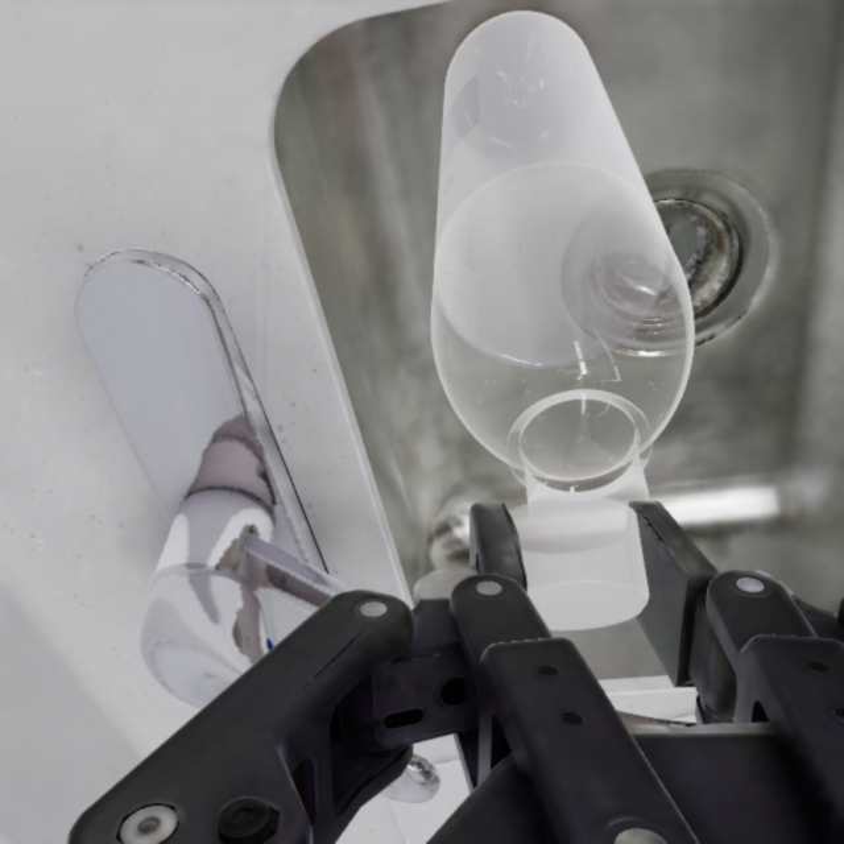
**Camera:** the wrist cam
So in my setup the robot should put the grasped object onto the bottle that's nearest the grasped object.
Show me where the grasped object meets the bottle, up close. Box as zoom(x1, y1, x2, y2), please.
zoom(380, 330, 700, 650)
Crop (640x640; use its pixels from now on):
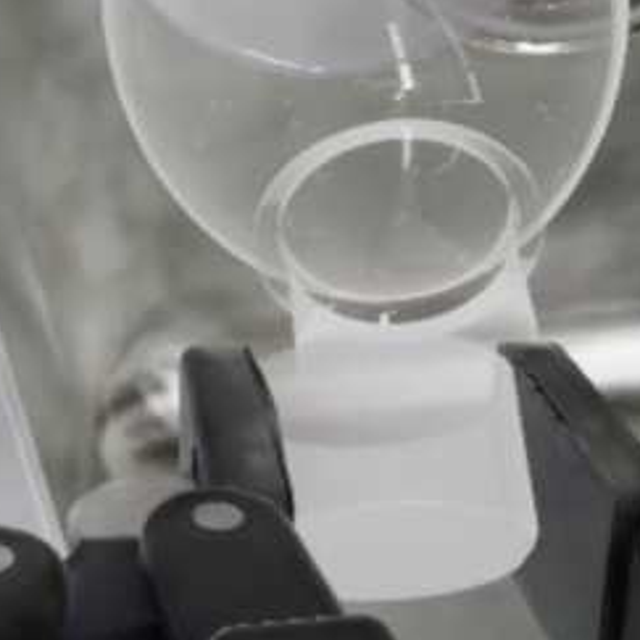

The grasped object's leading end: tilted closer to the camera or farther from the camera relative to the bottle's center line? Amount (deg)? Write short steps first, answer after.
Leading end at [371, 393]
10 mm back along its center line: [381, 483]
If it were straight, that would be at [381, 466]
The difference has a component of 21.4 px farther from the camera
At about 6.5 px/mm, that's 21.4 / 6.5 = 3.3 mm
Its back end leans asin(3.3 / 10) = 19° that way, so its leading end points closer to the camera
Answer: 19° closer

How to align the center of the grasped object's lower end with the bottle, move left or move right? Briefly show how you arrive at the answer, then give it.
Leading end at [371, 393], bottle at [398, 244]
Gap along the axis ≈ 22.7 mm
Pushed straight on, it lands at [351, 249]
Its miss has a component of 46.9 px left
Scale that way ≈ 8.77 px/mm
Offset = 46.9 / 8.77 = 5.3 mm
Answer: Right
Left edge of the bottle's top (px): [255, 264]
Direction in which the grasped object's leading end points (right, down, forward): [-0.01, -0.85, 0.52]
